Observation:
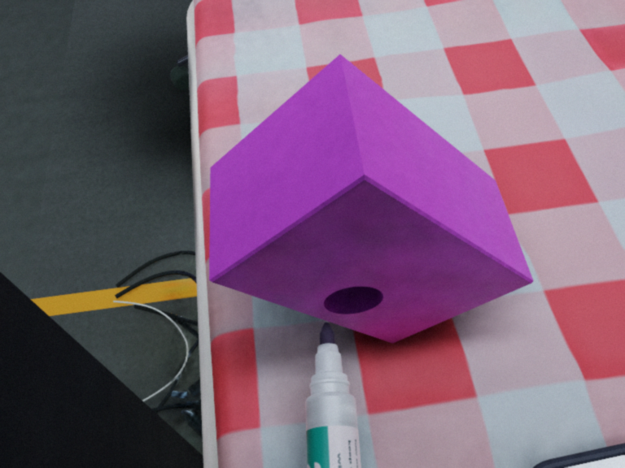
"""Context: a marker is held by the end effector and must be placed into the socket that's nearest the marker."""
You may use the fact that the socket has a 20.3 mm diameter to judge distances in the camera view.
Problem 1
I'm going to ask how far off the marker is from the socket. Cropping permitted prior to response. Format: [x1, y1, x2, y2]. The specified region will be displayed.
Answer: [210, 188, 490, 468]
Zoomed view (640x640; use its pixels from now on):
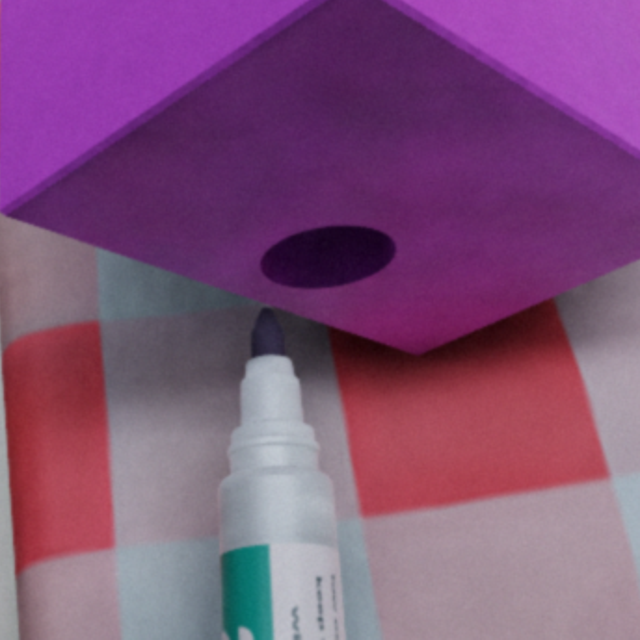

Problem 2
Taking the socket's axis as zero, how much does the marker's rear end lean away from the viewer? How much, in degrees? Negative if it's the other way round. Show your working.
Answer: If it were straight, the marker would be seen about 66° from end-on
It's seen about 68° from end-on
Its rear end leans 68 - 66 = 2° away from the viewer, so its leading end points toward the viewer
So: 2

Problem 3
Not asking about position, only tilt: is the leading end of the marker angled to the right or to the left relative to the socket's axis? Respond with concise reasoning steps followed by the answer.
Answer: Leading end at (266, 308)
30 mm back along its center line: (276, 509)
If it were straight, that would be at (291, 506)
The difference has a component of 15.0 px to the left
At about 7.19 px/mm, that's 15.0 / 7.19 = 2.1 mm
Its rear end leans asin(2.1 / 30) = 4° that way, so its leading end points to the right
So: Right

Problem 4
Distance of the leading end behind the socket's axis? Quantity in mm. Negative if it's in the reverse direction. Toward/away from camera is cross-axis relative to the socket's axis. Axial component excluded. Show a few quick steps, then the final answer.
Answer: Leading end at (266, 308), socket at (328, 258)
Gap along the axis ≈ 3.1 mm
Pushed straight in, it lands at (264, 289)
Its miss has a component of 22.3 px away from the viewer
Scale that way ≈ 2.88 px/mm
Offset = 22.3 / 2.88 = 7.7 mm
So: 7.7

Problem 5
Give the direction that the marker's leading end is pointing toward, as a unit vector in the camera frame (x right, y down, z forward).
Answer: [-0.03, -0.85, 0.52]

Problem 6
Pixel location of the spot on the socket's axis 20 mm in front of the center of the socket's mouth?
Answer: (348, 387)
